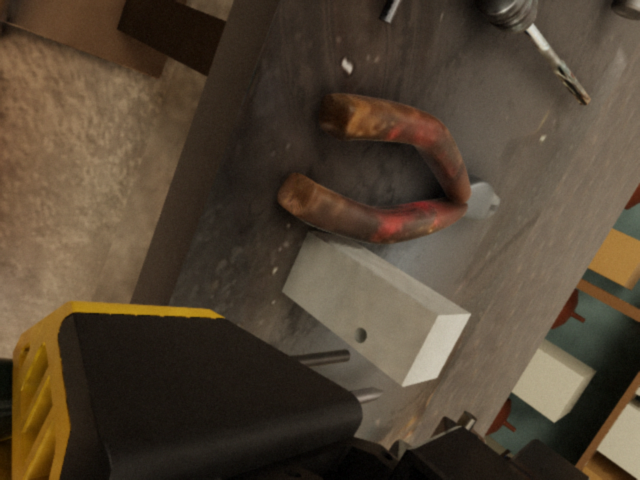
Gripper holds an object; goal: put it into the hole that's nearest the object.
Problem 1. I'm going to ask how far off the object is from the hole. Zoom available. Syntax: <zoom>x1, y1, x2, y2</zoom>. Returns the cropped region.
<zoom>300, 300, 400, 400</zoom>
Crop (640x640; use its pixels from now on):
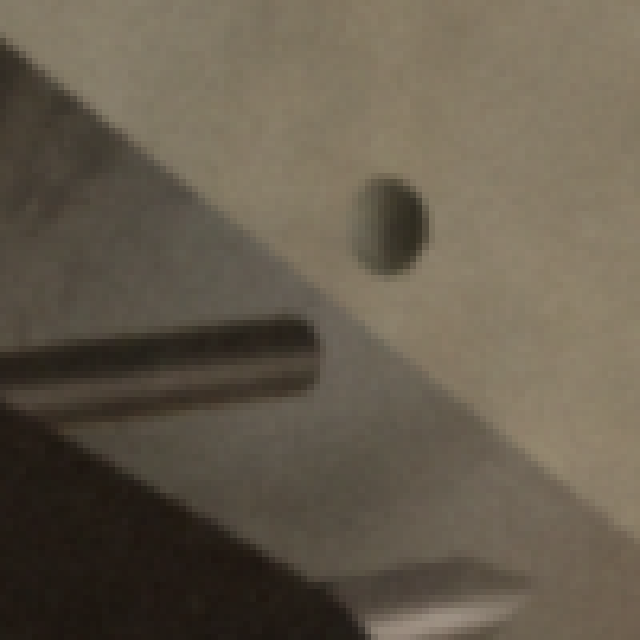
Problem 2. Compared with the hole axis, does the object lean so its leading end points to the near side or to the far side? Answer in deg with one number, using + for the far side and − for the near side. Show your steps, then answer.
If it were straight, the object would be seen about 35° from end-on
It's seen about 36° from end-on
Its tail end leans 36 - 35 = 1° to the far side, so its leading end points to the near side
Answer: -1
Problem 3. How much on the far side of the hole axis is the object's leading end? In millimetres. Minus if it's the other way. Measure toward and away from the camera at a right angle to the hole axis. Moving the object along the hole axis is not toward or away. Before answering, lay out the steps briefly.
Leading end at [295, 355], hole at [386, 226]
Gap along the axis ≈ 8.8 mm
Pushed straight in, it lands at [376, 343]
Its miss has a component of 25.2 px to the far side
Scale that way ≈ 13.2 px/mm
Offset = 25.2 / 13.2 = 1.9 mm
Answer: 1.9
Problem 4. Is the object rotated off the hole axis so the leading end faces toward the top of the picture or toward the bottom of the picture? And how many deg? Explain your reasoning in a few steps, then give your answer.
Leading end at [295, 355]
20 mm back along its center line: [89, 374]
If it were straight, that would be at [90, 383]
The difference has a component of 9.2 px toward the top of the picture
At about 18.26 px/mm, that's 9.2 / 18.26 = 0.5 mm
Its tail end leans asin(0.5 / 20) = 1° that way, so its leading end points toward the bottom of the picture
Answer: 1 deg down
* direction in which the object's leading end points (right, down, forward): [0.62, 0.12, 0.78]
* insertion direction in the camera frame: [0.61, 0.09, 0.78]
